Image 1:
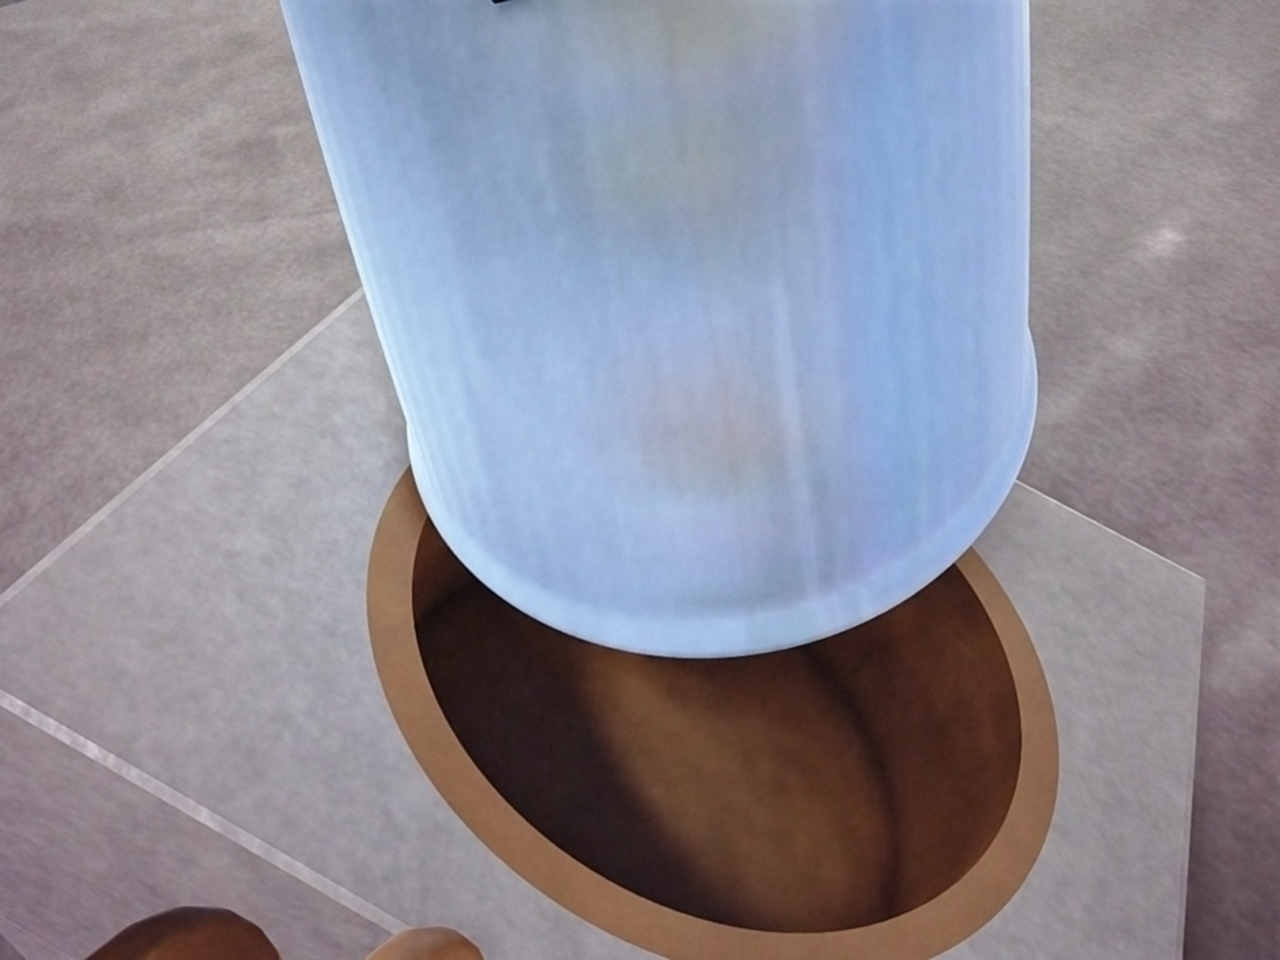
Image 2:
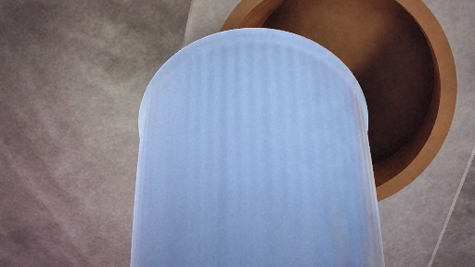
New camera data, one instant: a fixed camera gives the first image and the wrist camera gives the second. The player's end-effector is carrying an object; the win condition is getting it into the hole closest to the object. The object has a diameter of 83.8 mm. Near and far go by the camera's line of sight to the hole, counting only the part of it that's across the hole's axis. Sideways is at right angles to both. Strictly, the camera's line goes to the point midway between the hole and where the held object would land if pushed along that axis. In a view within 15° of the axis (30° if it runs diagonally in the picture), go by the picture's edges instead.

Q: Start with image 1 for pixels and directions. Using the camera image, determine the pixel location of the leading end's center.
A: (712, 376)
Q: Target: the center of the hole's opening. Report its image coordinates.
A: (730, 622)
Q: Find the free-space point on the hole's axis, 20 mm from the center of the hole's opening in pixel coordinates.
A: (788, 526)
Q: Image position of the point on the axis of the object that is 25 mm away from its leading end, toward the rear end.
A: (692, 246)
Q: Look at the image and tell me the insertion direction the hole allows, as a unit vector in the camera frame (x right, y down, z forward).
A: [-0.30, 0.67, 0.67]
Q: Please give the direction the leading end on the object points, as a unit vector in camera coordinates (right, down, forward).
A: [0.14, 0.55, 0.83]
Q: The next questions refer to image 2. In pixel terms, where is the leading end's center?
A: (252, 132)
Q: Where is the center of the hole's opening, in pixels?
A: (323, 92)
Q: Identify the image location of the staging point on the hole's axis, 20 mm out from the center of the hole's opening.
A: (315, 100)
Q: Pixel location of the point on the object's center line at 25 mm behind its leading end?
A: (254, 176)
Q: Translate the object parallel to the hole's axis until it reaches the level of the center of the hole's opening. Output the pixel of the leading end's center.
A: (266, 121)
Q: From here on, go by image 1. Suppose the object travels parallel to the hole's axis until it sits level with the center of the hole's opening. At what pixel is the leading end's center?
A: (663, 480)
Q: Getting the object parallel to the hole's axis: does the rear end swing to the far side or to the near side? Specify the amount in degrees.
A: 21° to the far side
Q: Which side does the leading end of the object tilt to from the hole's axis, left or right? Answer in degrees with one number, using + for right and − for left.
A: 19
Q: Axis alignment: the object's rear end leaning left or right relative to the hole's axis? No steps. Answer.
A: Left
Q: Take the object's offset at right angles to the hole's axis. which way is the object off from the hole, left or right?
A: left
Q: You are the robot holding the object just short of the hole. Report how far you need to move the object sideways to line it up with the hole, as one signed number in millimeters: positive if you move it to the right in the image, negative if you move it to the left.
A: +17.6 mm
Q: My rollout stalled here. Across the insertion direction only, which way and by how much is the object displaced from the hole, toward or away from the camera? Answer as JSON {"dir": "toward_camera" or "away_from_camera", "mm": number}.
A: {"dir": "away_from_camera", "mm": 19.0}
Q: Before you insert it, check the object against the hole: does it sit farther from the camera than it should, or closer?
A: Farther
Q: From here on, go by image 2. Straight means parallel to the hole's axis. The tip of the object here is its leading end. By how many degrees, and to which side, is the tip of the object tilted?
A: 15° to the left
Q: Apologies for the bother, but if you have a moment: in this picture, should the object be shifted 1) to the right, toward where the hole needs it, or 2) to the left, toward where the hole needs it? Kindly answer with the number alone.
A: 1
